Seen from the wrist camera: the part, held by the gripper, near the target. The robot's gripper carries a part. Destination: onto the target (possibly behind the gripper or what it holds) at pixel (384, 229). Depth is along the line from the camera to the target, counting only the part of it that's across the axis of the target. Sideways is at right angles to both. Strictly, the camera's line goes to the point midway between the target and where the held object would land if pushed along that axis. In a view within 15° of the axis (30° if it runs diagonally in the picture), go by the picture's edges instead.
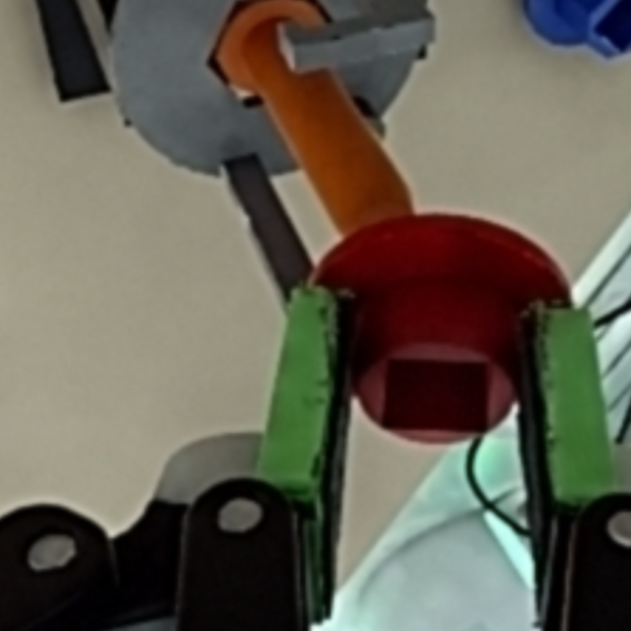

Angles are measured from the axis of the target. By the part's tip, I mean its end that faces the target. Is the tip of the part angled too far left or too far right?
Too far right
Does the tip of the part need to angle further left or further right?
Further left
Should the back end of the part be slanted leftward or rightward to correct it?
It should be slanted rightward.
